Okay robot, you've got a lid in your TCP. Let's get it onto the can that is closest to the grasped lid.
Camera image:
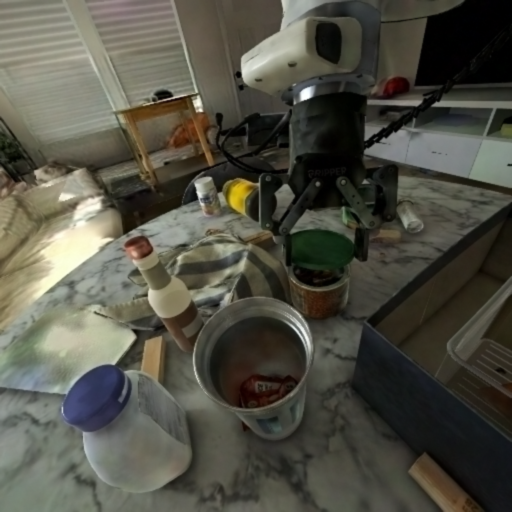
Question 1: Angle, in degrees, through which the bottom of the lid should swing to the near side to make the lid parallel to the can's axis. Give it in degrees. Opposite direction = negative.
-7

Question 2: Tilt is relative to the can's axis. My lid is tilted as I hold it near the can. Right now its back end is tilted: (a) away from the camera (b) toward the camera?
a

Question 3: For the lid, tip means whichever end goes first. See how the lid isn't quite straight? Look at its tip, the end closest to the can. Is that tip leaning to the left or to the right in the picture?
Left

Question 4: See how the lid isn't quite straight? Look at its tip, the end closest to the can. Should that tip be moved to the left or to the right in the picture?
Right

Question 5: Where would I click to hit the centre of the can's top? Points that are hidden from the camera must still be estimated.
[318, 266]

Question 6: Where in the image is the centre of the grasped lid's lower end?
[317, 249]

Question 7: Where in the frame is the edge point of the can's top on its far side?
[317, 247]

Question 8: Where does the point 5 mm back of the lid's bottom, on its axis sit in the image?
[317, 246]

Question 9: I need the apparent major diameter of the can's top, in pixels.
64 px

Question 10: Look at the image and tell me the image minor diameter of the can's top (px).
42 px

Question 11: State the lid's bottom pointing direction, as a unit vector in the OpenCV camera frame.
[0.07, 0.84, 0.54]

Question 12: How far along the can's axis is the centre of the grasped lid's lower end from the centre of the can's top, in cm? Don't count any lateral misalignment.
2.95 cm

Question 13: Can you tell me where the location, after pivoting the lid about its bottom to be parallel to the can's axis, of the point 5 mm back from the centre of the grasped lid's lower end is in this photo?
[317, 246]

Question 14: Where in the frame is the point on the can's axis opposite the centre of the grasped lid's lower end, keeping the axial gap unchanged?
[317, 250]

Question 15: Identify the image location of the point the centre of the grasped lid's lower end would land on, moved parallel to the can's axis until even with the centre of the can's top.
[317, 266]
